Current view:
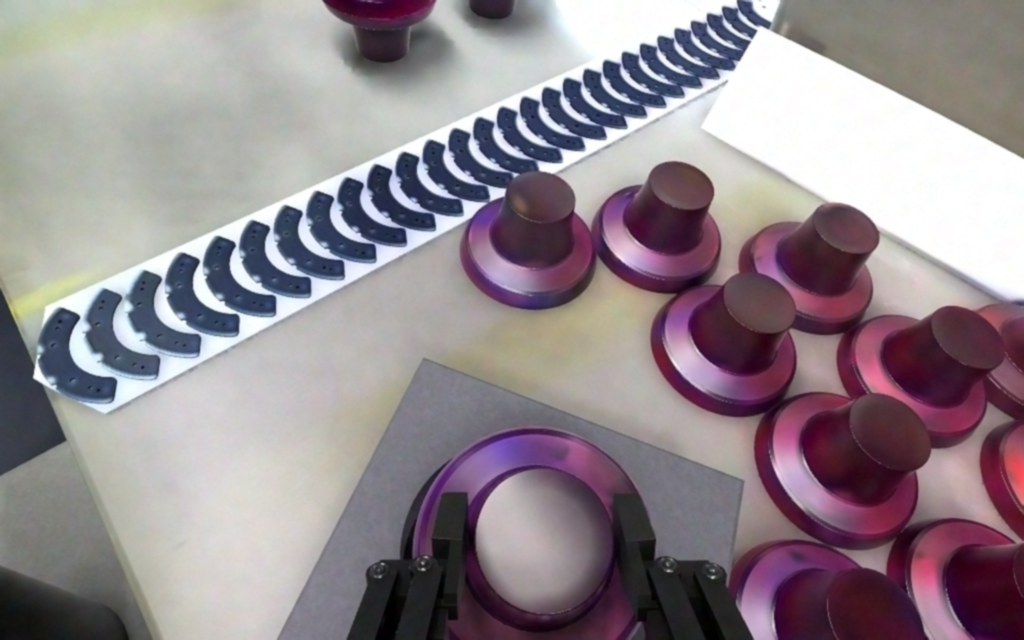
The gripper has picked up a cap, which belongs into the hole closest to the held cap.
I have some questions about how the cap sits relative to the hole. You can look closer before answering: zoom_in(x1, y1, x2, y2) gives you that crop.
zoom_in(300, 230, 710, 640)
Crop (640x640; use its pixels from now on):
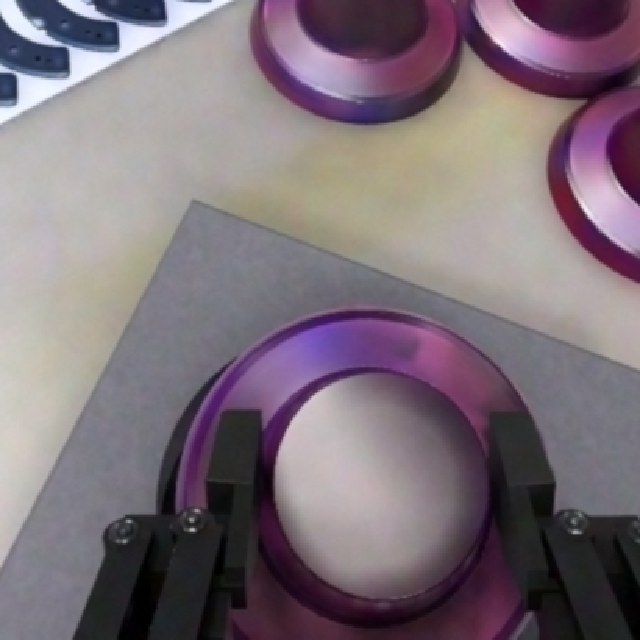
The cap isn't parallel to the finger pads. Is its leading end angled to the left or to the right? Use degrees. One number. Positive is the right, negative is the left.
0
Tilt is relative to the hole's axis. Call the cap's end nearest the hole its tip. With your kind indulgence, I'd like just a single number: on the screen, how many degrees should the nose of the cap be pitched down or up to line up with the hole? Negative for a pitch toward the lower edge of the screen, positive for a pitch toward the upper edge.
-10°
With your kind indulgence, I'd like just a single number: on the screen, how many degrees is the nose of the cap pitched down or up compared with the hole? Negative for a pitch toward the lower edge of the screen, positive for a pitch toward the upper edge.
+10°
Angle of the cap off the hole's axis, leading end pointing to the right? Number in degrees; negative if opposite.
6
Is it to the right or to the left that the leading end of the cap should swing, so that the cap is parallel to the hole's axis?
Left
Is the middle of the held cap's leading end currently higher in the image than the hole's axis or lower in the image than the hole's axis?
Lower
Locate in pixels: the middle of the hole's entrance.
(335, 497)
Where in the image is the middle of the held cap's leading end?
(366, 495)
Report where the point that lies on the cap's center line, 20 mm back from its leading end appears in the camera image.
(372, 489)
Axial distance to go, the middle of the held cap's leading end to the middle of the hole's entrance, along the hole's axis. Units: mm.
Can't tell exactly when looking along the axis: probably 12 to 37 mm. A side view would settle it.
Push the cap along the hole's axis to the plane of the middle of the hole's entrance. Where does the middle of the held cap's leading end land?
(354, 515)
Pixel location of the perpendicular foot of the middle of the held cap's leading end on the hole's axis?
(347, 475)
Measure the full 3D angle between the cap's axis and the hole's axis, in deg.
12
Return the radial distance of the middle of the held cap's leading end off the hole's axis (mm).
6
